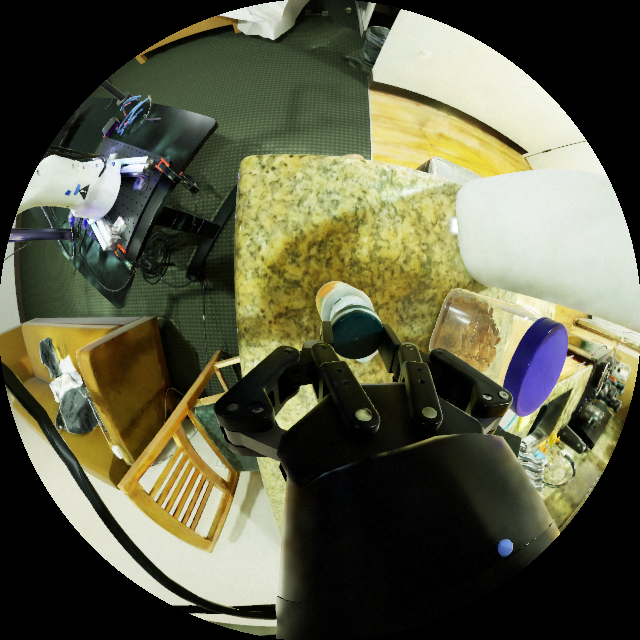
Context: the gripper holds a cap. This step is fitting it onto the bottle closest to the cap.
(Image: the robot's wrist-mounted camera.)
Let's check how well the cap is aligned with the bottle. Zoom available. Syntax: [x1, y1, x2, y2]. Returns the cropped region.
[280, 280, 390, 390]
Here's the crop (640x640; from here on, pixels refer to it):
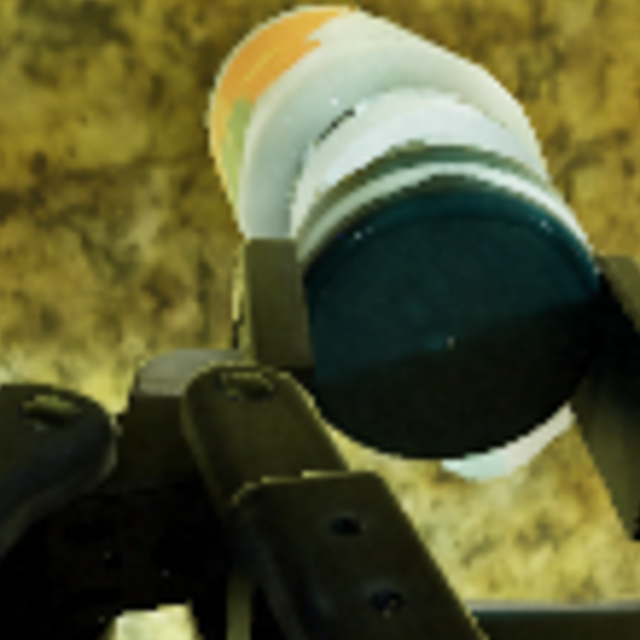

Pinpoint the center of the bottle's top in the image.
x=434, y=241

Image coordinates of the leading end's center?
x=435, y=280

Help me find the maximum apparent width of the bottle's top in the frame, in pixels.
265 px

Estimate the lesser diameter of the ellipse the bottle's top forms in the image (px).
244 px

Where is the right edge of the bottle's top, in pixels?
x=561, y=238

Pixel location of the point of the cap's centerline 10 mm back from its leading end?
x=445, y=322

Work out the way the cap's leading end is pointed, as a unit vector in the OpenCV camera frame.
[0.01, -0.50, 0.87]

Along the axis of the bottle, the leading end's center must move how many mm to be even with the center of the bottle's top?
15.8 mm

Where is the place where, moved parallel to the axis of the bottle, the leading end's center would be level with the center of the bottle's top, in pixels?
x=410, y=248

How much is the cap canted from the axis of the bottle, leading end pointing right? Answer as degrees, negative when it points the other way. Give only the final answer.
4.9

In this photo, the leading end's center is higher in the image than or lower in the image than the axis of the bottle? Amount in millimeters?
Lower, 0.9 mm

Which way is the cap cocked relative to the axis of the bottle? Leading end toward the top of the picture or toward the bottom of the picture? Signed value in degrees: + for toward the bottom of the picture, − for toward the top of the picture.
-14.8

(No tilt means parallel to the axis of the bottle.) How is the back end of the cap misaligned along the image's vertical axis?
Tilted down

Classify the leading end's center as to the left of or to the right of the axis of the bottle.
Left

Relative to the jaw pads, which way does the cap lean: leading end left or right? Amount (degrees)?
0.0°
